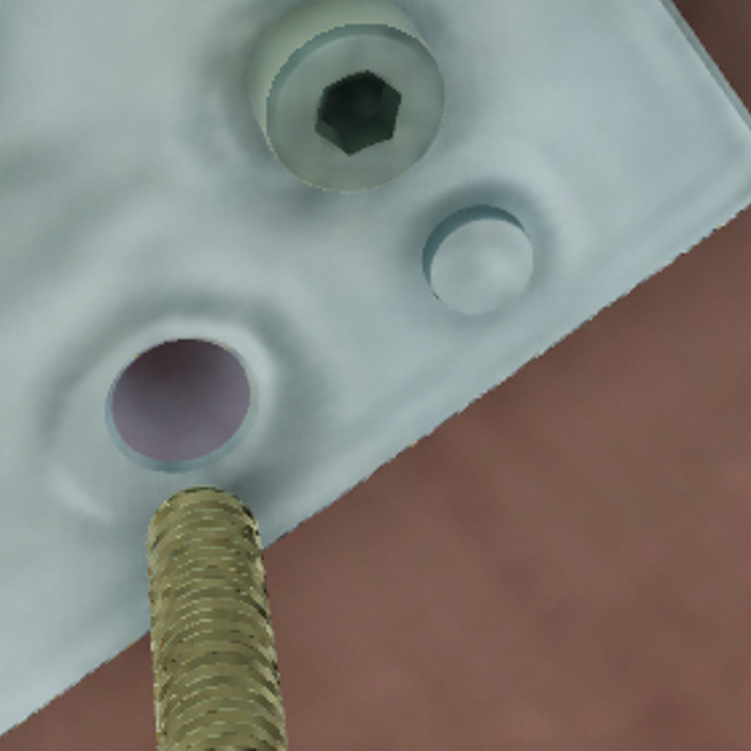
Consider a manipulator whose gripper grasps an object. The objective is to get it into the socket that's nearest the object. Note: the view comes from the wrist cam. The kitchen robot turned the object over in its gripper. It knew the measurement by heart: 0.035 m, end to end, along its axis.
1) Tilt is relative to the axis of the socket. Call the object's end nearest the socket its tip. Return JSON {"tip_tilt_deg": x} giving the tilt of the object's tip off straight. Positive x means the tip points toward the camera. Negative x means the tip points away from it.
{"tip_tilt_deg": -7}

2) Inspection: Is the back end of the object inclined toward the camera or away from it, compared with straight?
The back end is inclined 7° toward the camera.

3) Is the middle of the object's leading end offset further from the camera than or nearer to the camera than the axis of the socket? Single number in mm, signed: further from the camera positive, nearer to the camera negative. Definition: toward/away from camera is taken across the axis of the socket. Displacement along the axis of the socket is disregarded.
0.1

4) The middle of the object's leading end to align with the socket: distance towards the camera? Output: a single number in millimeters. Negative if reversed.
0.1

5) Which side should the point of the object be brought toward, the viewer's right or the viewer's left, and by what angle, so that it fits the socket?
The viewer's left, 6°

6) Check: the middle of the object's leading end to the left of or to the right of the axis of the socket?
left

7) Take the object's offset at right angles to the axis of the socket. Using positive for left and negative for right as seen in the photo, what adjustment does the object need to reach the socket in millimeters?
-0.8 mm

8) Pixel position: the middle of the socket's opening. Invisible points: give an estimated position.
(182, 405)

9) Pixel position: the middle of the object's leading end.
(202, 524)

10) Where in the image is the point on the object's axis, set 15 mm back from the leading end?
(220, 716)

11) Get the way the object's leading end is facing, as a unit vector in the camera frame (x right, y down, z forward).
[-0.07, -0.28, 0.96]

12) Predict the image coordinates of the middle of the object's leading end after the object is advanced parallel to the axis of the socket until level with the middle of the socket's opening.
(167, 412)
